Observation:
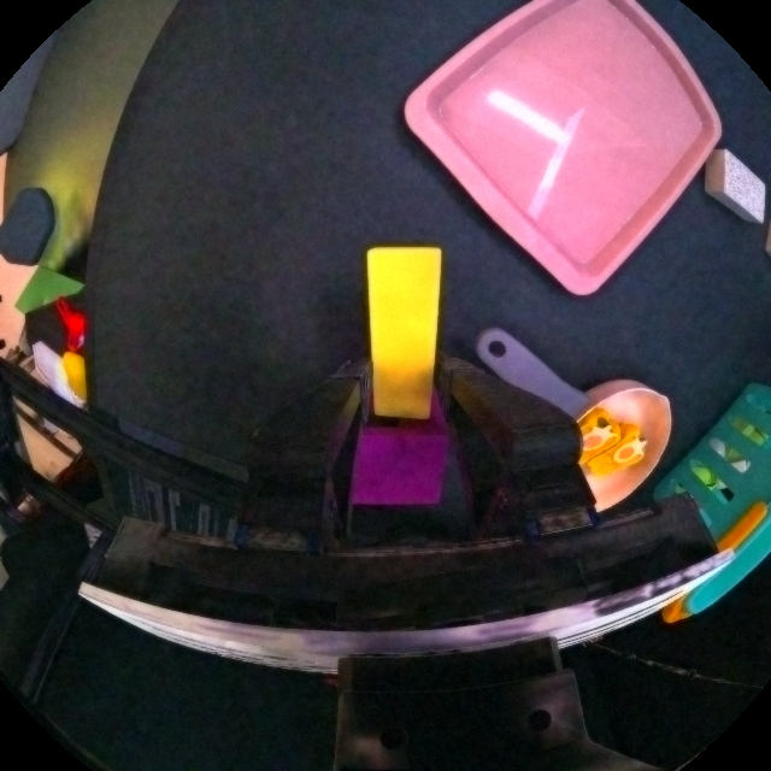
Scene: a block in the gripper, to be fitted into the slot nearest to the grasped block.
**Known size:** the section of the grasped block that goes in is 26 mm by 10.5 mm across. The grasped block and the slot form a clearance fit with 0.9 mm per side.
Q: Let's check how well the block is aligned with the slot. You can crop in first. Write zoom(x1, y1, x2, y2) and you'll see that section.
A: zoom(230, 180, 510, 460)
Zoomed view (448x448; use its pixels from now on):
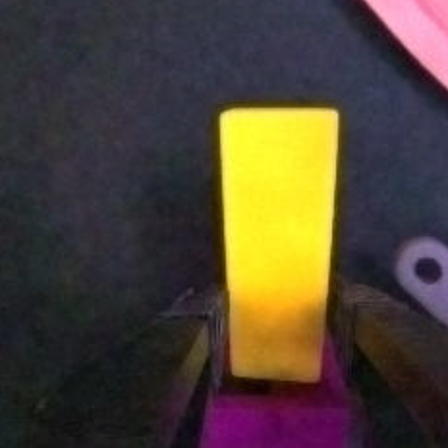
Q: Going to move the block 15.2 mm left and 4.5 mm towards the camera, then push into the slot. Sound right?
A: Not yet. Swing the block's back end 7.8° away from the camera, pivoting on its leading end. Turn it 9.4° counterclockwise, as seen from its back end. Then make that move, and slide it straight in.
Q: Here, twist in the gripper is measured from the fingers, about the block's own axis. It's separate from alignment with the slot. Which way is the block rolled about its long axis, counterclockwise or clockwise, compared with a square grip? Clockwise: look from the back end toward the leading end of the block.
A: Clockwise
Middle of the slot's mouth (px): (224, 382)
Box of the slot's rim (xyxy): [174, 371, 273, 394]
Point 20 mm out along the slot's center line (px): (224, 321)
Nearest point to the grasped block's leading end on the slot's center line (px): (224, 377)
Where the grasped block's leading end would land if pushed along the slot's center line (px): (276, 375)
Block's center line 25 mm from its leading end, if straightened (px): (280, 292)
